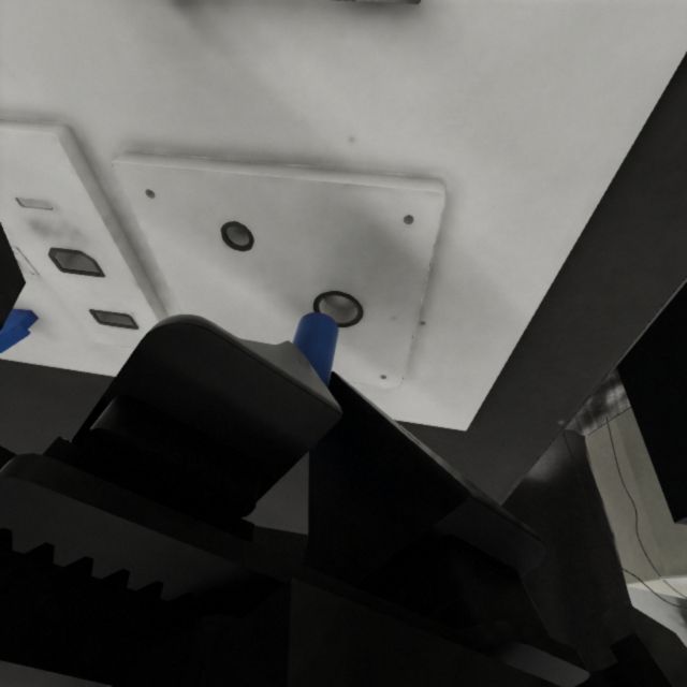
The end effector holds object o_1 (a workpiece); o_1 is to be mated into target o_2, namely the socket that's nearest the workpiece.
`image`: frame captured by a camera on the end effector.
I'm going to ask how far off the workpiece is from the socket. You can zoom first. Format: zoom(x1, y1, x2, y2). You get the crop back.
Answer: zoom(270, 260, 410, 400)
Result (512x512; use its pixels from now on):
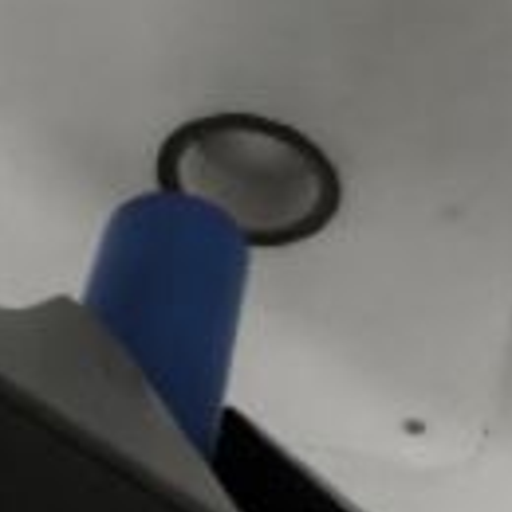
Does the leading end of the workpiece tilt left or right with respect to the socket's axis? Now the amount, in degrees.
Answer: 1° left
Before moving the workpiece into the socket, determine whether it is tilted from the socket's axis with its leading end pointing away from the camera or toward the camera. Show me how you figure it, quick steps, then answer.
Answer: If it were straight, the workpiece would be seen about 50° from end-on
It's seen about 39° from end-on
Its back end leans 50 - 39 = 11° toward the camera, so its leading end points away from the camera
So: Away
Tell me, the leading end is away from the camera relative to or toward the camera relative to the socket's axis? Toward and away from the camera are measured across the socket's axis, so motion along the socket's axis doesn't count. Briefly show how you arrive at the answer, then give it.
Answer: Leading end at [176, 249], socket at [247, 183]
Gap along the axis ≈ 15.8 mm
Pushed straight in, it lands at [205, 148]
Its miss has a component of 22.4 px toward the camera
Scale that way ≈ 6.04 px/mm
Offset = 22.4 / 6.04 = 3.7 mm
So: Toward
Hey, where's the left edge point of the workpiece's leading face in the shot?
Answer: [103, 230]
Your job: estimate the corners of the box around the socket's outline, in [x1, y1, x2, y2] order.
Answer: [176, 130, 318, 232]
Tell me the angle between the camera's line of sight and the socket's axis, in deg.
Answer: 46
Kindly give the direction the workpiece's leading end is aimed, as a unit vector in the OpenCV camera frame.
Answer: [0.11, -0.64, 0.76]
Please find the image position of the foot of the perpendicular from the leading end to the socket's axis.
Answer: [222, 284]
